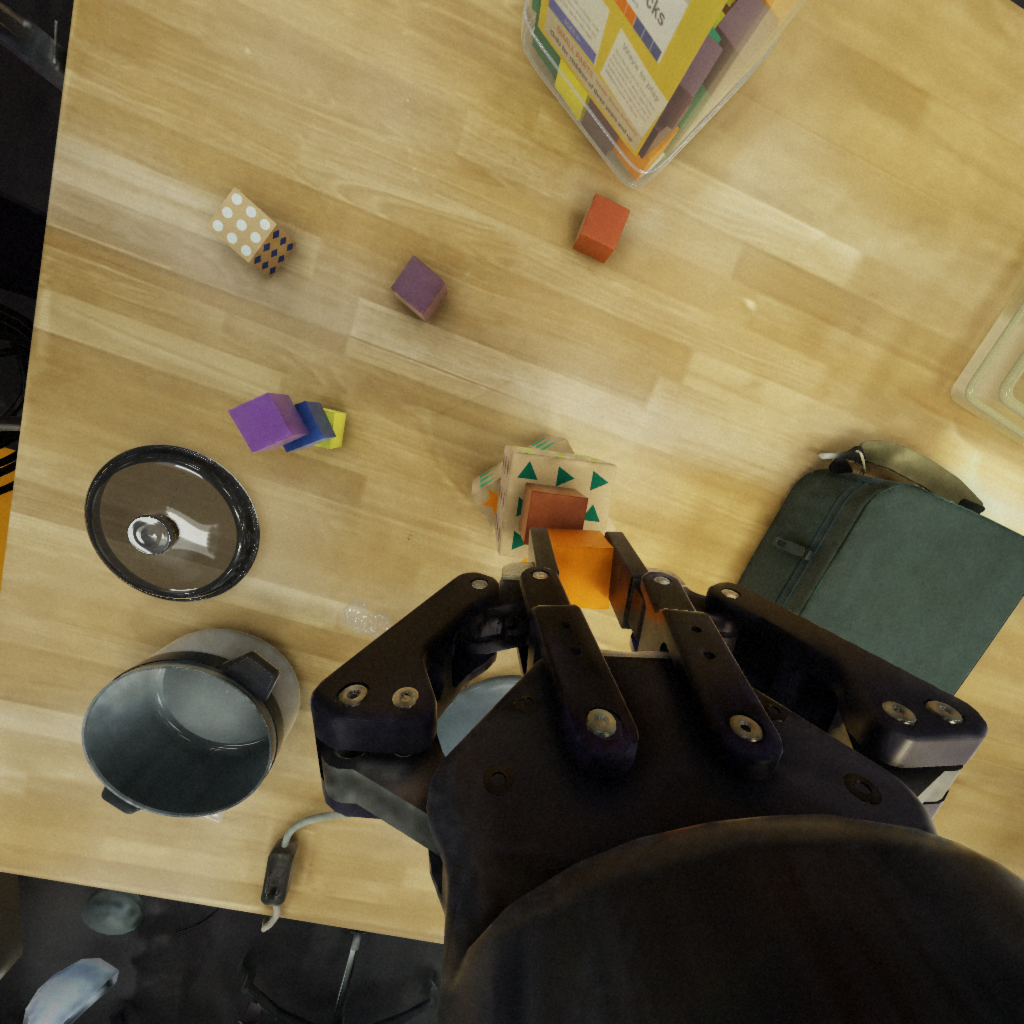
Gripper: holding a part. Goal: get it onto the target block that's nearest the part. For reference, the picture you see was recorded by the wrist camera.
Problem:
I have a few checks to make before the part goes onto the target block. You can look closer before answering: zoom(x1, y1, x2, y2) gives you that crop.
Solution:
zoom(440, 430, 680, 670)
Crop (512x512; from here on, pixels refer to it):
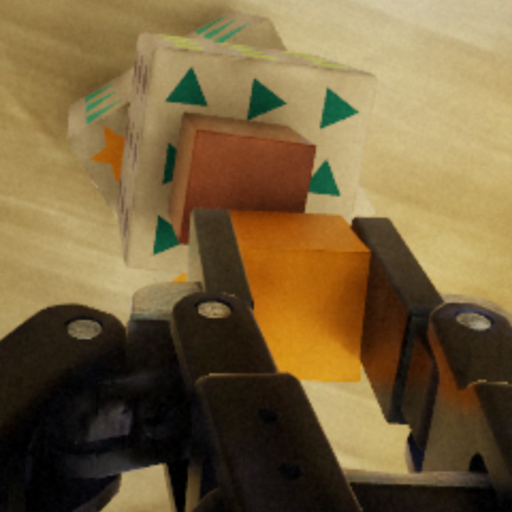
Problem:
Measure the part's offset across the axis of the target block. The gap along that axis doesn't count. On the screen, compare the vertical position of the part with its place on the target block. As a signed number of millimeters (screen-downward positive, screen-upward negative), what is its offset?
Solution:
+15.3 mm
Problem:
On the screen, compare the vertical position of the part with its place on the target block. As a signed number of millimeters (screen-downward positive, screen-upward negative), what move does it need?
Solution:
-15.3 mm
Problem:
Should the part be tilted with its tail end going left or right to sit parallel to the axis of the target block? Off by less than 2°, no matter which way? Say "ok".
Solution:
Right
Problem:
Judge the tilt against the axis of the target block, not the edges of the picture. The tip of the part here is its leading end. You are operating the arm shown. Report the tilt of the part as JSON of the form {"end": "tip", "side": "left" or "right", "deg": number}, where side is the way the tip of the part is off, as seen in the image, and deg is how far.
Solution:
{"end": "tip", "side": "right", "deg": 3.2}
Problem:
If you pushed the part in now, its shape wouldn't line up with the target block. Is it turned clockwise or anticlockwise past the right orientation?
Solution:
It's turned anticlockwise past it.
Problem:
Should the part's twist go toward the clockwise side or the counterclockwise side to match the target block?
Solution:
clockwise
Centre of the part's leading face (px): (275, 270)
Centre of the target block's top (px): (247, 195)
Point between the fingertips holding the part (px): (286, 257)
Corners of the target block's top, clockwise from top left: (196, 128), (318, 145), (296, 259), (177, 245)
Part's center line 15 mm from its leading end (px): (288, 295)
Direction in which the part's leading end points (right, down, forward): [-0.02, -0.22, 0.97]
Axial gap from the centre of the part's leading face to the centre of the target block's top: 3.4 mm
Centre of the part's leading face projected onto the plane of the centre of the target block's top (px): (272, 264)
